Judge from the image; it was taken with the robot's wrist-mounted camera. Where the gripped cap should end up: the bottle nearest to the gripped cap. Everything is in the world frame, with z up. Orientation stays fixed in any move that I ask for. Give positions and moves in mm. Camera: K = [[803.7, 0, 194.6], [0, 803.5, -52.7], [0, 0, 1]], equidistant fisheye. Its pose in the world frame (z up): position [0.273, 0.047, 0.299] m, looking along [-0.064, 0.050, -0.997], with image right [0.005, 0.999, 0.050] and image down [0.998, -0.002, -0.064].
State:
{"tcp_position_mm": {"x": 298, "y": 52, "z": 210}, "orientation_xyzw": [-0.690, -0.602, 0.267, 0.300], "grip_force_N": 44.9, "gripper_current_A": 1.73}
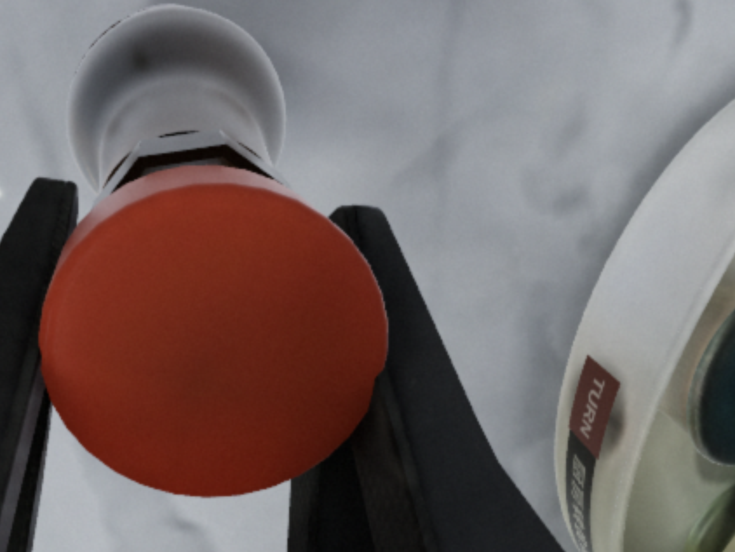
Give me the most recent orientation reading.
[-0.690, -0.602, 0.267, 0.300]

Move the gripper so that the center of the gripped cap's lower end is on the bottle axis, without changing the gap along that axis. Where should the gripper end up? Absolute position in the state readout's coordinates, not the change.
{"x": 295, "y": 52, "z": 210}
